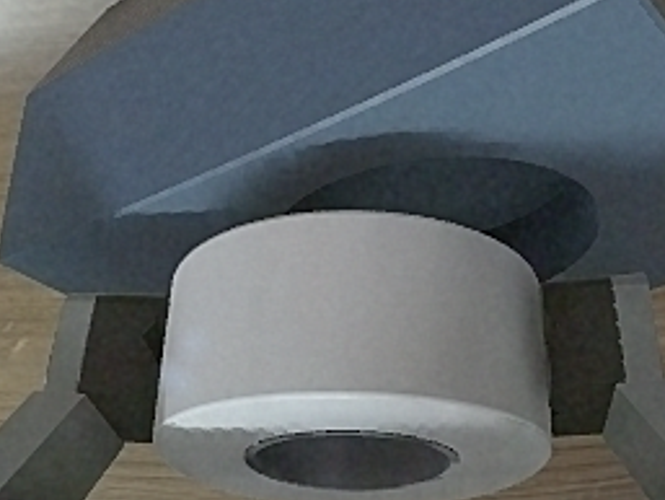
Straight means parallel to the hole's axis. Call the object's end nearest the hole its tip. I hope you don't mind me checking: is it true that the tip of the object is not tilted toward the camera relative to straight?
Yes
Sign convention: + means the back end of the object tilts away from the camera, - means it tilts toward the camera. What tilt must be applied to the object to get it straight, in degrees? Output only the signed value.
+2
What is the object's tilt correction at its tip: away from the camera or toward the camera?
The tip needs 2° toward the camera.
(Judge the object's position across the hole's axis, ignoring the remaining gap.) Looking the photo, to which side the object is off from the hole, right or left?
Left
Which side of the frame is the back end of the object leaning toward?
Left
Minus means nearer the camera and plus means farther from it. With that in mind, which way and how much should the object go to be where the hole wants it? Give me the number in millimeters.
+12 mm
